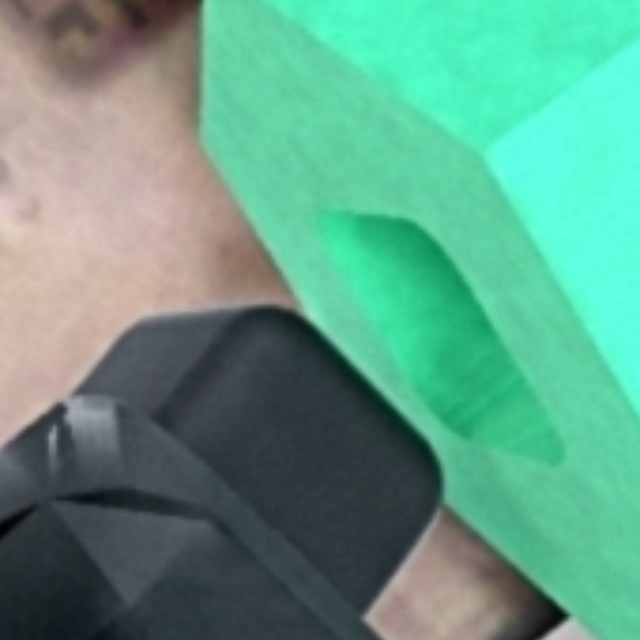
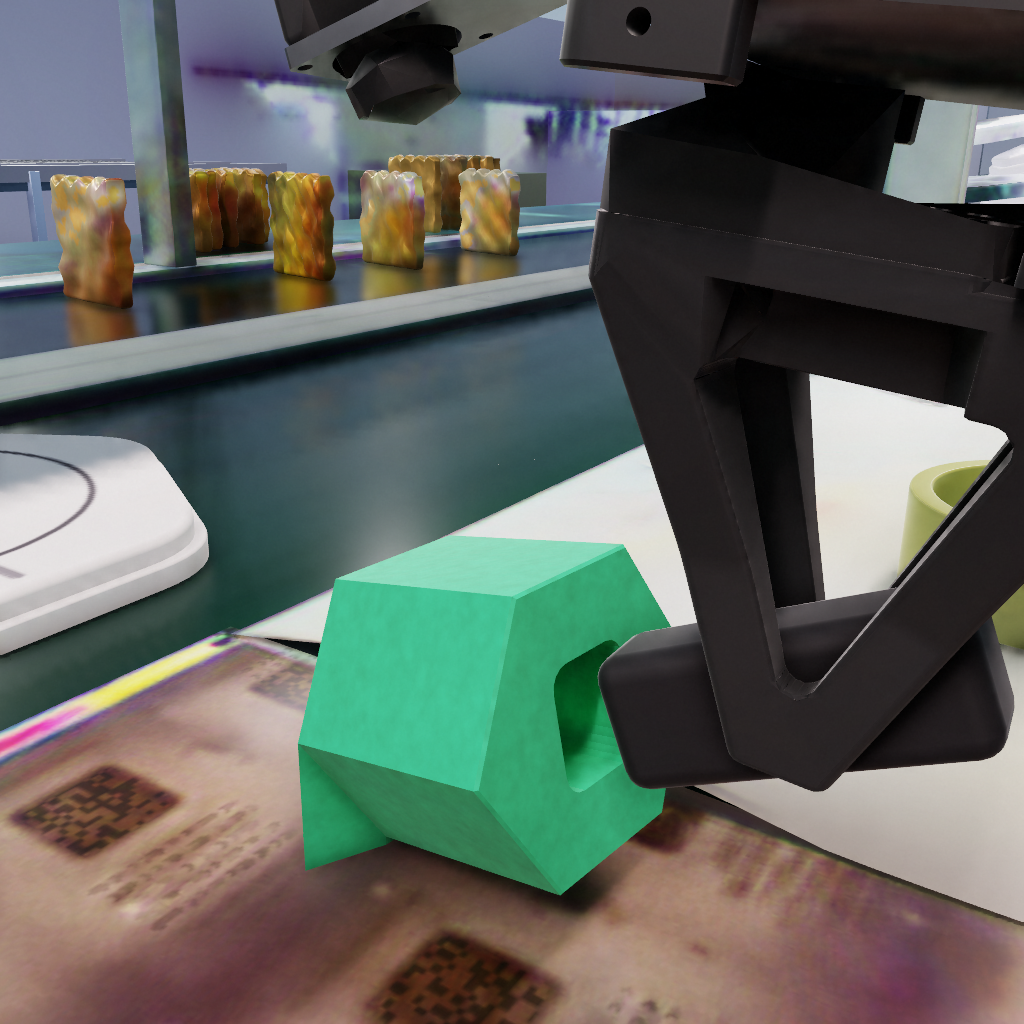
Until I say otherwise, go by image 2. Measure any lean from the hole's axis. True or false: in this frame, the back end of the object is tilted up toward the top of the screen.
True
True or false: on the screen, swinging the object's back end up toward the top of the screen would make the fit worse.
True
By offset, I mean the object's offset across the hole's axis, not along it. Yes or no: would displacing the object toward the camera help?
No
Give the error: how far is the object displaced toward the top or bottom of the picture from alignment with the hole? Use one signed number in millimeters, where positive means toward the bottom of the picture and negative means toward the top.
-1.6 mm
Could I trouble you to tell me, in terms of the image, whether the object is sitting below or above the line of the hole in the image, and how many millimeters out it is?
Above, 1.6 mm
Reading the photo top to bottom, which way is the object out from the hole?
Toward the top
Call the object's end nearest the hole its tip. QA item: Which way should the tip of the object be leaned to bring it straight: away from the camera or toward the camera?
The tip should be leaned 5.9° away from the camera.
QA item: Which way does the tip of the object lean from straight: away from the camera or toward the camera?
The tip leans 5.9° toward the camera.
